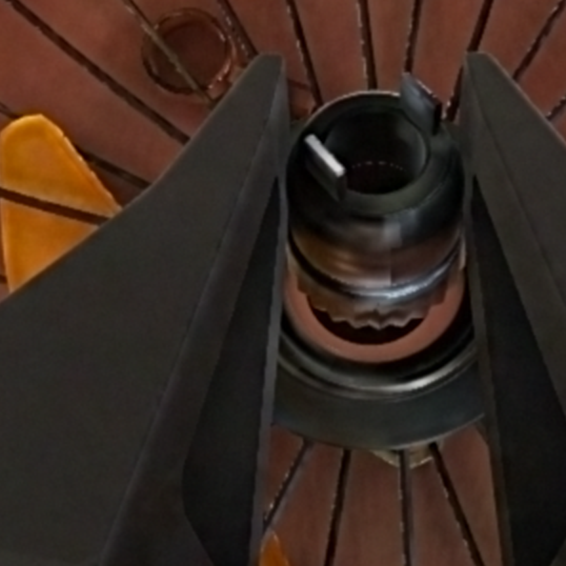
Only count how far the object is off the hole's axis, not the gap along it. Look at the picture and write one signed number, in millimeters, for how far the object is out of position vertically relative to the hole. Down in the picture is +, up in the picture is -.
-1.9 mm
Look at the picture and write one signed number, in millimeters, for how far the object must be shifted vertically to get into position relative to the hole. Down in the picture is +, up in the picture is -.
+1.9 mm
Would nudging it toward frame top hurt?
Yes
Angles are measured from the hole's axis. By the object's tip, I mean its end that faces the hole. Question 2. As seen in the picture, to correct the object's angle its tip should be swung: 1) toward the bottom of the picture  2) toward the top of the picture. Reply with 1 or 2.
2
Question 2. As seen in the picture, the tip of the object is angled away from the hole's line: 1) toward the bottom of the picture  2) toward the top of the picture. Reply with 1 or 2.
1
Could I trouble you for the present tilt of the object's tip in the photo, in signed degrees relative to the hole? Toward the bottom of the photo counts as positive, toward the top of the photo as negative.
+22°
